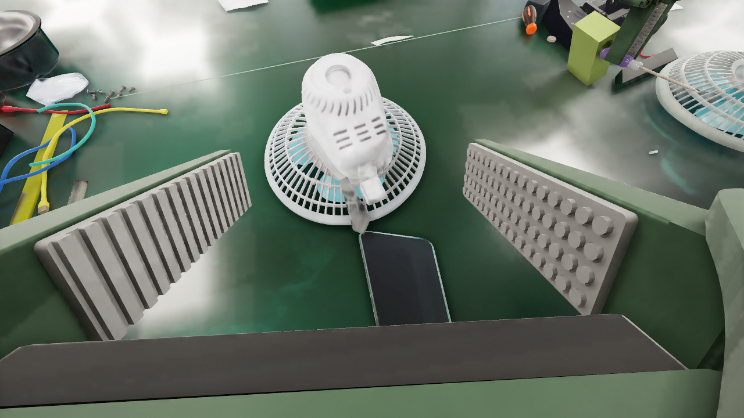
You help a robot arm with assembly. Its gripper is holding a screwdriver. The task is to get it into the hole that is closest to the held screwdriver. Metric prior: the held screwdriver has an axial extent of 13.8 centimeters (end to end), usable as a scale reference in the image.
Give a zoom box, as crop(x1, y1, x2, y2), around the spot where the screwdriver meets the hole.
crop(570, 0, 670, 100)
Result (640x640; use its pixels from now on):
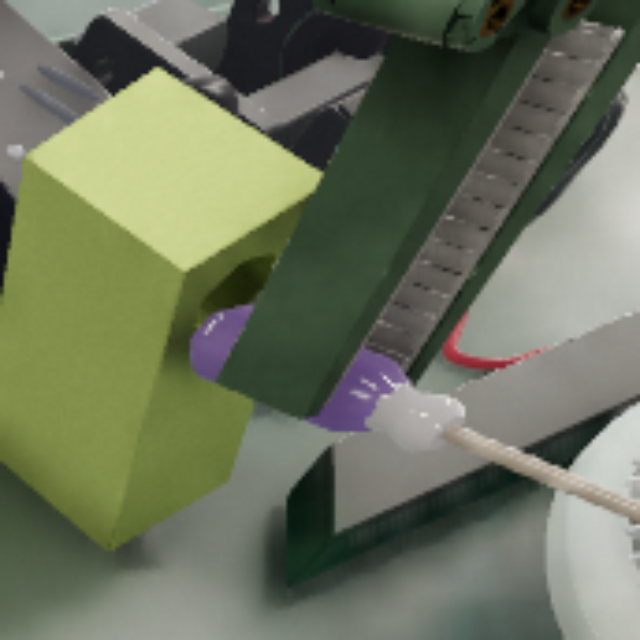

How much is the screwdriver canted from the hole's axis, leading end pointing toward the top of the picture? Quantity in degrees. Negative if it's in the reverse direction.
-9

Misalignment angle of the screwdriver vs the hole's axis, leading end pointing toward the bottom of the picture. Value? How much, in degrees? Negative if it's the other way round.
9

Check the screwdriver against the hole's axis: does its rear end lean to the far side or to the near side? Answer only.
near side

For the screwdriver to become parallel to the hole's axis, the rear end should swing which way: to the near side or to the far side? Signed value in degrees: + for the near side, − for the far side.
-5

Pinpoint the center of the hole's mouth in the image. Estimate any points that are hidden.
(234, 292)

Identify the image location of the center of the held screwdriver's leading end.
(210, 332)

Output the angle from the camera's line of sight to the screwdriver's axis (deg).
57°

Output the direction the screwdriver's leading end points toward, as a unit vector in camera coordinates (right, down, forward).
[-0.30, -0.72, 0.63]

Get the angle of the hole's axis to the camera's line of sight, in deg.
61°

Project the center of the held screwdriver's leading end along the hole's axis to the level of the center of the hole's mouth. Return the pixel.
(201, 326)

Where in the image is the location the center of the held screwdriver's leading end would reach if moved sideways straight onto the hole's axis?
(243, 298)
